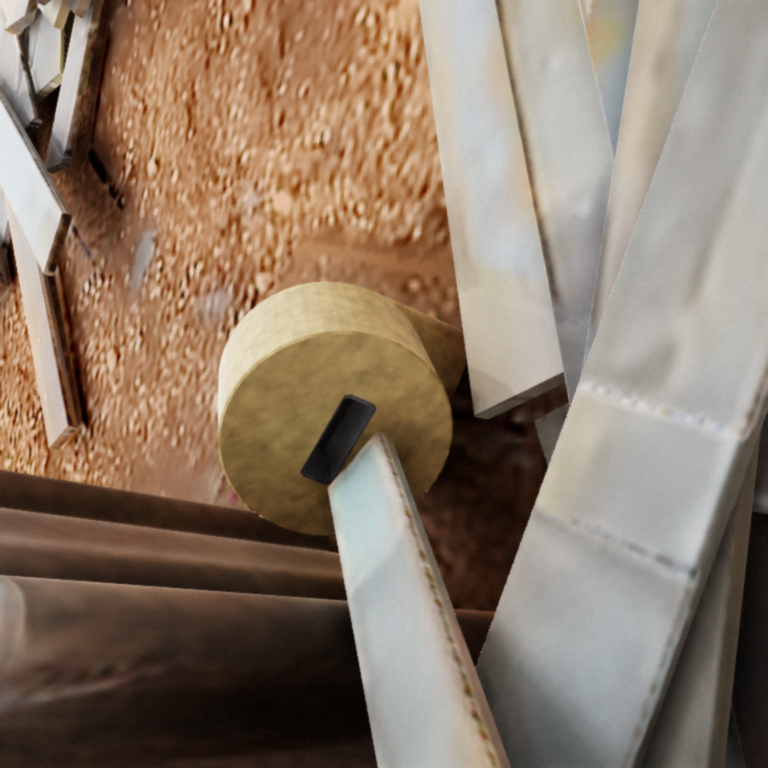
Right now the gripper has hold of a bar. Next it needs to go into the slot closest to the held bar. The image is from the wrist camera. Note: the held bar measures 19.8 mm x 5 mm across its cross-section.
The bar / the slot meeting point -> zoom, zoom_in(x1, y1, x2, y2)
zoom_in(220, 360, 530, 670)
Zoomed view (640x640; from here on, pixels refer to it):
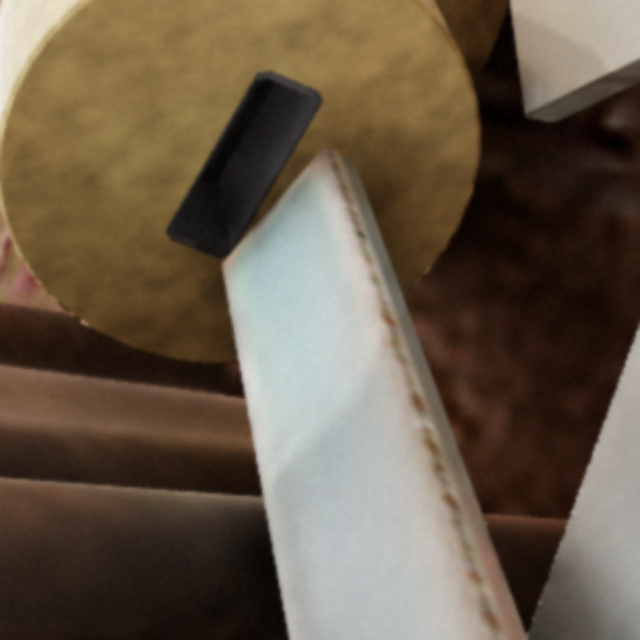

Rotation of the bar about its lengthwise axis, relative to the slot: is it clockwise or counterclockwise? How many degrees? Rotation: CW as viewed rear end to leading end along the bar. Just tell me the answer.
12° clockwise

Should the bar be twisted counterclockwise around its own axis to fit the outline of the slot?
yes

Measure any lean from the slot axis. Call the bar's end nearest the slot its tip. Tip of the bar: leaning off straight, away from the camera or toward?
Away

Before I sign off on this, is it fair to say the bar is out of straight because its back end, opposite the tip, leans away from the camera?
No

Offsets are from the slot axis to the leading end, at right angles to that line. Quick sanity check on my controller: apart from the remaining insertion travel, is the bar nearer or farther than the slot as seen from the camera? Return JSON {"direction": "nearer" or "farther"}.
{"direction": "farther"}

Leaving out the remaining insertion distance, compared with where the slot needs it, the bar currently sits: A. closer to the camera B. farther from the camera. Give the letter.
B
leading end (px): (288, 218)
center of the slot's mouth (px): (243, 166)
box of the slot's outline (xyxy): [168, 74, 320, 254]
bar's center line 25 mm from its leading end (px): (317, 328)
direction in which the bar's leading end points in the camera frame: [-0.15, -0.37, 0.92]
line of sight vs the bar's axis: 28°
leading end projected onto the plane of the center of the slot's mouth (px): (283, 198)
